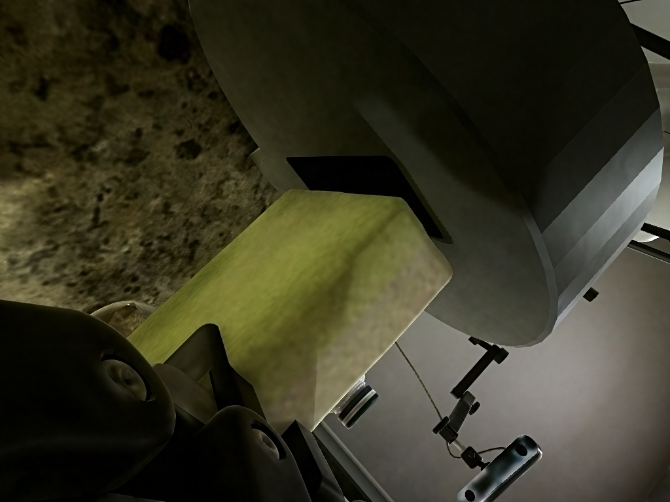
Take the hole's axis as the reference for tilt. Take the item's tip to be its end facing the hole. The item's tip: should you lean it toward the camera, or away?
toward
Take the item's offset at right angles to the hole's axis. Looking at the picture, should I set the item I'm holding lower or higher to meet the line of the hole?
higher
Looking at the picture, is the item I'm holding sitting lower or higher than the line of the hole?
lower
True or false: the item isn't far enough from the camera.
True
